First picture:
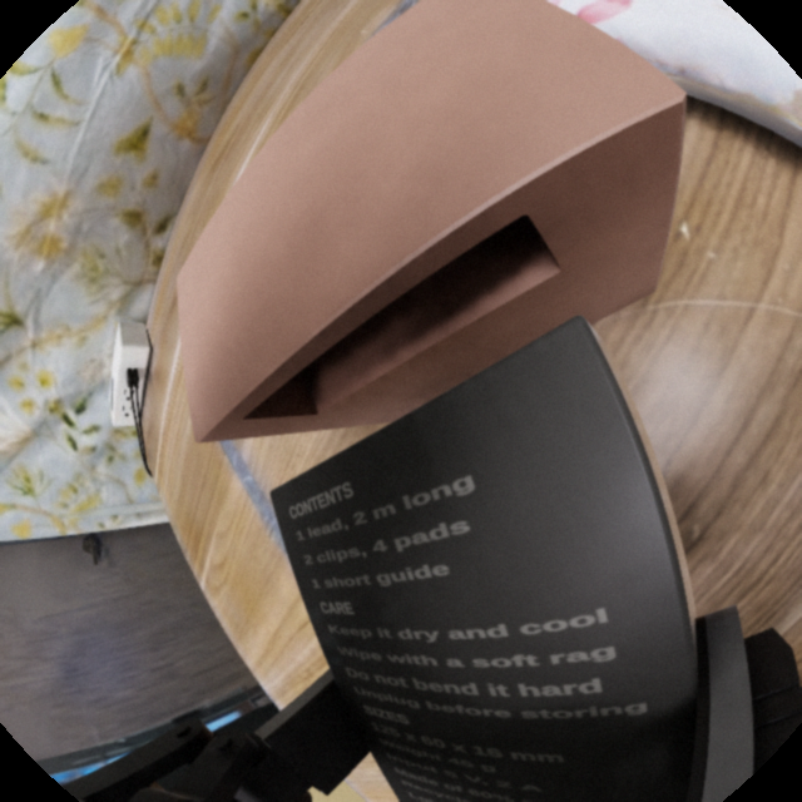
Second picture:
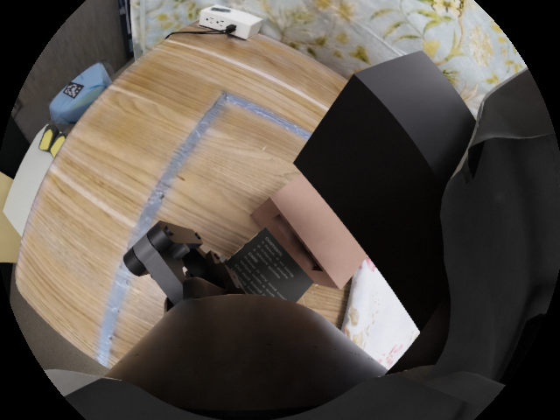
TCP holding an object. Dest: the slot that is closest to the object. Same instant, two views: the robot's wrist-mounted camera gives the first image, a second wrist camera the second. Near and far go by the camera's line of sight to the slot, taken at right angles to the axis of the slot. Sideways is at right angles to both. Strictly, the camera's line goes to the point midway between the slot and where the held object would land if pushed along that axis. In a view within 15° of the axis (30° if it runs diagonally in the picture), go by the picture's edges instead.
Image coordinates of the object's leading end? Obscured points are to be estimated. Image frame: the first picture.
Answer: (411, 432)

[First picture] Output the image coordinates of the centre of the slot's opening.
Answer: (382, 349)

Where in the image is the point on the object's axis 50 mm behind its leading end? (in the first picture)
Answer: (499, 683)

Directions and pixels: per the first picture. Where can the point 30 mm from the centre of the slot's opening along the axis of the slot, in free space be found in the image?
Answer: (436, 500)

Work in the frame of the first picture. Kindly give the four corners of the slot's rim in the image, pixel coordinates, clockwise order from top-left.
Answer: (241, 419), (526, 213), (562, 270), (318, 414)

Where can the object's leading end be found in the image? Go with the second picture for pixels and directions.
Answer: (286, 256)

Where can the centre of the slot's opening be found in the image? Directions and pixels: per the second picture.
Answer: (296, 244)

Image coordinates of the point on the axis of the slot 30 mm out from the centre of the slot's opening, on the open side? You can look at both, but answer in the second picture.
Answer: (275, 264)

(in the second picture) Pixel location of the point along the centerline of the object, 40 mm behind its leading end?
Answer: (256, 286)

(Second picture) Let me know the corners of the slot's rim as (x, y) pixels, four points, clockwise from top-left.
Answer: (271, 218), (279, 214), (323, 271), (311, 270)

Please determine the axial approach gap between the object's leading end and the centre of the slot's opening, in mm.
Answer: 17 mm

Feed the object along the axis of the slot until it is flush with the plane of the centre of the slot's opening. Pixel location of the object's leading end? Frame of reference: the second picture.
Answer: (298, 245)

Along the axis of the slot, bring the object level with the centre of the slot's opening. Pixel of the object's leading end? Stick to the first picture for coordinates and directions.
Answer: (380, 345)

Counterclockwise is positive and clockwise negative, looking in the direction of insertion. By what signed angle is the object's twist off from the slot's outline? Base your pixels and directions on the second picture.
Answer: +3°

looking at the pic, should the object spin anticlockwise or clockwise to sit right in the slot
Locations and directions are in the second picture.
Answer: clockwise

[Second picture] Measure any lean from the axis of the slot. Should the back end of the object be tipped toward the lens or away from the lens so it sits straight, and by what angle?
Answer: Away from the lens, 3°

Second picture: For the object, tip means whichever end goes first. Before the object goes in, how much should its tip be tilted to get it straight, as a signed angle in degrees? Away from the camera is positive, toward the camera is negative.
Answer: -3°

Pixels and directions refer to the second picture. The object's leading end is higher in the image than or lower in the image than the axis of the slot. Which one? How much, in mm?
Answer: Lower, 2 mm

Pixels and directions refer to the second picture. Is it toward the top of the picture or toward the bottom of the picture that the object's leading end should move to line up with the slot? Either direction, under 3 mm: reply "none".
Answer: none

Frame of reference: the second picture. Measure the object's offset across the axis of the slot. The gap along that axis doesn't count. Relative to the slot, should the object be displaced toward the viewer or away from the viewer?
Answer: Away from the viewer

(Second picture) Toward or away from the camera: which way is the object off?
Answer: Toward the camera

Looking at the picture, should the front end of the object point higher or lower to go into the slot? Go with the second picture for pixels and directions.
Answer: lower

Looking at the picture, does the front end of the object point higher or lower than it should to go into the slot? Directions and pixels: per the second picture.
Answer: higher

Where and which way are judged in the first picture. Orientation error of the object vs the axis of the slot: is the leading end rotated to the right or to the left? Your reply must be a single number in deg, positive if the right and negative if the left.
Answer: 0
